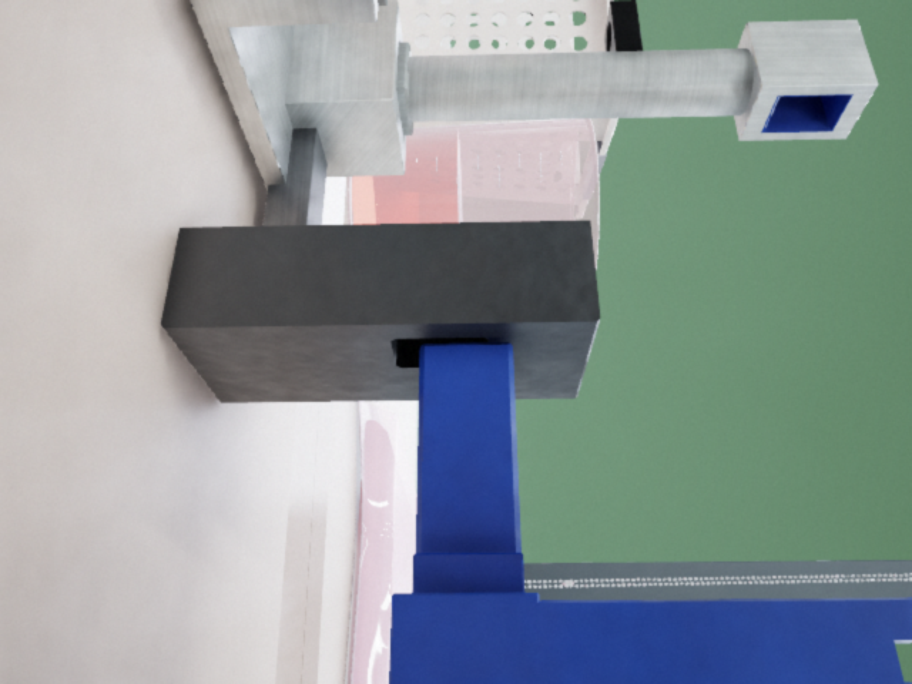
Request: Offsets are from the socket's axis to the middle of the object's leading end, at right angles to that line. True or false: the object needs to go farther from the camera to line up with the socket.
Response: True
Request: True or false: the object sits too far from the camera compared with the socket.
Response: False
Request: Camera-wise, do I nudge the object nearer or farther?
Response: farther
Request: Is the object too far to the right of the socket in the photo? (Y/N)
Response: Y
